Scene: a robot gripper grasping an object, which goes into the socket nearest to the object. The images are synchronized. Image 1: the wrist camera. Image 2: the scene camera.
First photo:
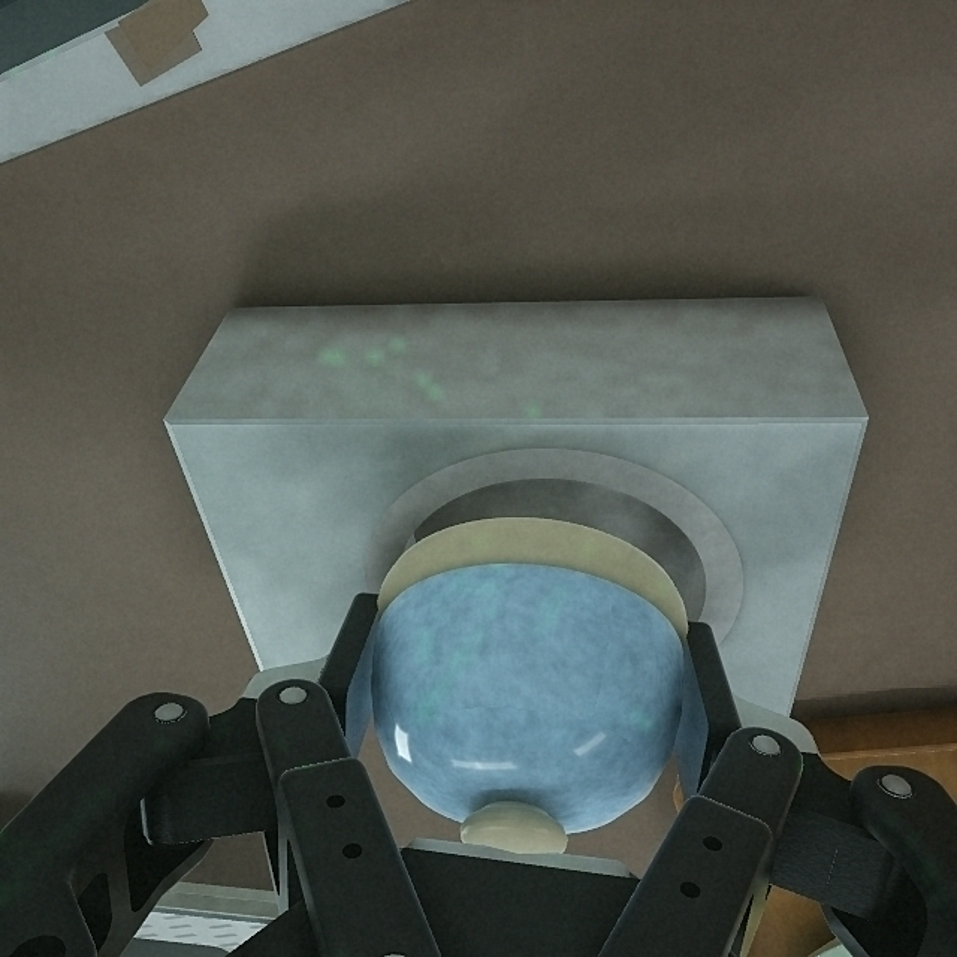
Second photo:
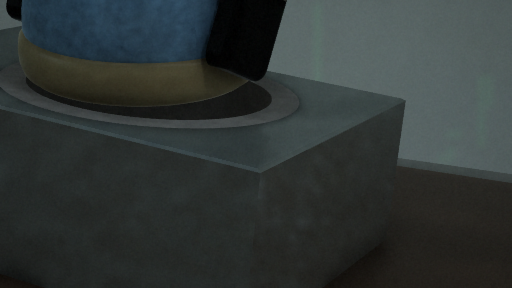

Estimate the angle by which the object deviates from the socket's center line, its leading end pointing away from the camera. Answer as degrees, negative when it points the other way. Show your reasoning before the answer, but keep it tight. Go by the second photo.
If it were straight, the object would be seen about 77° from end-on
It's seen about 72° from end-on
Its rear end leans 77 - 72 = 5° nearer to the camera, so its leading end points further from the camera
So: 5
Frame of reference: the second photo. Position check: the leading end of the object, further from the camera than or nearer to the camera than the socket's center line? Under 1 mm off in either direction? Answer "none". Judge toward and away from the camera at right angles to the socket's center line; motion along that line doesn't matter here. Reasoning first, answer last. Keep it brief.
The second photo: leading end at (140, 69), socket at (150, 86)
The first photo: leading end at (531, 605), socket at (549, 593)
Let g be the gap along the axis, d the offset away from the second photo's camera, and s the offset to the right in the second photo
s ≈ -3.0 mm
In the second photo it looks 4.4 mm out along the axis: 0.97 g + 0.23 d = 4.4
In the first photo it looks 2.8 mm out along the axis: 0.75 g - 0.55 d - 0.37 s = 2.8
Solving: g = 4.0 mm, d = 2.4 mm
So: Further
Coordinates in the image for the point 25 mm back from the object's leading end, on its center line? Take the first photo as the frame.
(523, 712)
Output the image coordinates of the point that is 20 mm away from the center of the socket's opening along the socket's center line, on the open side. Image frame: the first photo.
(546, 668)
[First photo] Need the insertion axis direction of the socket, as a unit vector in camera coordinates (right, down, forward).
[0.10, -0.66, 0.75]
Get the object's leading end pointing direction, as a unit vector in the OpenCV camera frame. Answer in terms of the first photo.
[0.10, -0.74, 0.66]
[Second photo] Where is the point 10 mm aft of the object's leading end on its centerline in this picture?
(140, 34)
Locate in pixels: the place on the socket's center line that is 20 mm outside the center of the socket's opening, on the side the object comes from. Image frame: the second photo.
(156, 14)
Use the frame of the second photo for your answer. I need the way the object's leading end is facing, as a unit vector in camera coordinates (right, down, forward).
[-0.03, 0.93, 0.37]
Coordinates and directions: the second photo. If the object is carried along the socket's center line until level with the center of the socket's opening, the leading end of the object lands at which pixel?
(139, 83)
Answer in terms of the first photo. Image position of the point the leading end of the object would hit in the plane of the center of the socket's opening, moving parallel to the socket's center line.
(532, 591)
